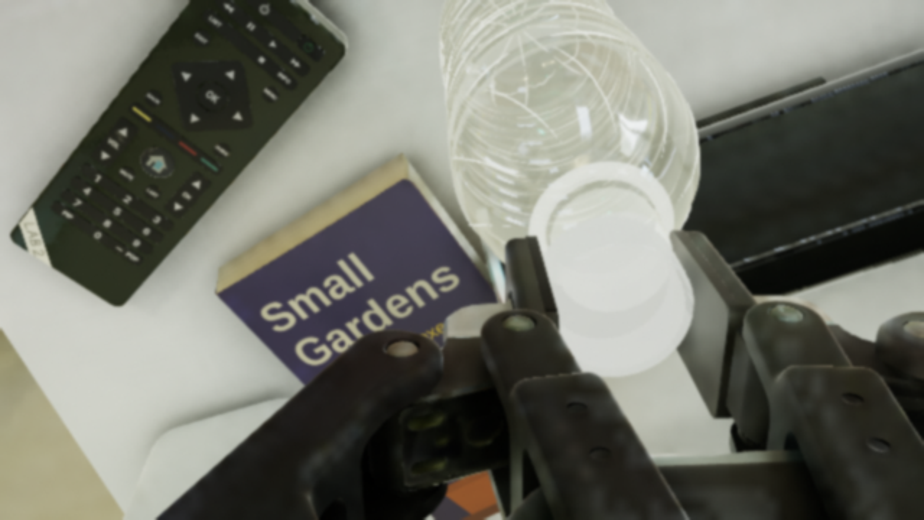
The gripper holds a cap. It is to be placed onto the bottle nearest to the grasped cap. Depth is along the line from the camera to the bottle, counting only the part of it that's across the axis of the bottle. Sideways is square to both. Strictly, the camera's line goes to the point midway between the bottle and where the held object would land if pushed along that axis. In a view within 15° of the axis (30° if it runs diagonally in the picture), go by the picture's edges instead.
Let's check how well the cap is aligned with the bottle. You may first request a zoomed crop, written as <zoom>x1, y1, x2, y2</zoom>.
<zoom>480, 140, 730, 390</zoom>
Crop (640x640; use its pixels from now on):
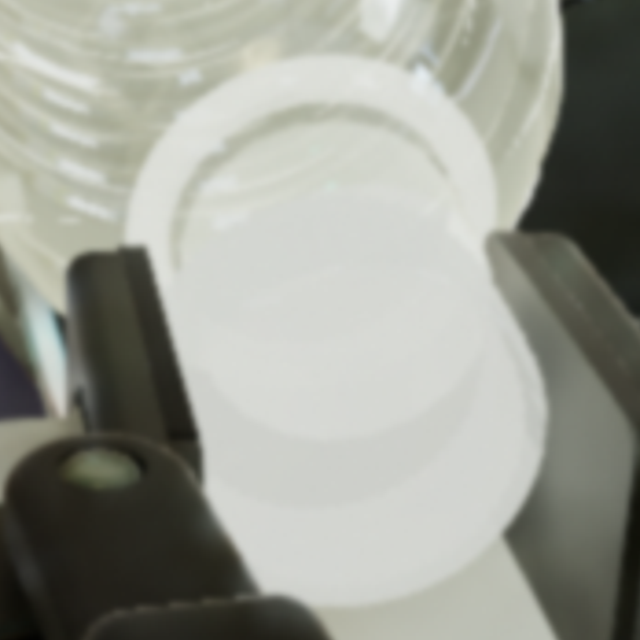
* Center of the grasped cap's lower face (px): x=322, y=366
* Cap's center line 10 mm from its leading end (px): x=346, y=423
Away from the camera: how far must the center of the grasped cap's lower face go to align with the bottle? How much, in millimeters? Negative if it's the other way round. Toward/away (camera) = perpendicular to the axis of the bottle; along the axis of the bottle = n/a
-1.0
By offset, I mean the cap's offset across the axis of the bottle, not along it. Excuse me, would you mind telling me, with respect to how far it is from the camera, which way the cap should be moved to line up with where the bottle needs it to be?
Nearer the camera
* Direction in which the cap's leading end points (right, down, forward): [-0.02, -0.40, 0.92]
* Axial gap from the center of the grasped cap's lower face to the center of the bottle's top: 3.9 mm
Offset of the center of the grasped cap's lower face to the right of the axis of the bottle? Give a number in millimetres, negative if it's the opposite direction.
-3.2
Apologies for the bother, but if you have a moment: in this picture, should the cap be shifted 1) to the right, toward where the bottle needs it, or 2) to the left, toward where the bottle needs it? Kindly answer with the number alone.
1
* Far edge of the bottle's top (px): x=391, y=430
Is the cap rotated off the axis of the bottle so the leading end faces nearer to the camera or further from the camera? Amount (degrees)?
7 degrees further
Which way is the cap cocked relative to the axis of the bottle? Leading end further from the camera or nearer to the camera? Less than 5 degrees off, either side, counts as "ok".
Further
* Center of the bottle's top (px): x=346, y=316
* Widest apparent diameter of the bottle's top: 304 px
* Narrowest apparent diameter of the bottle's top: 250 px
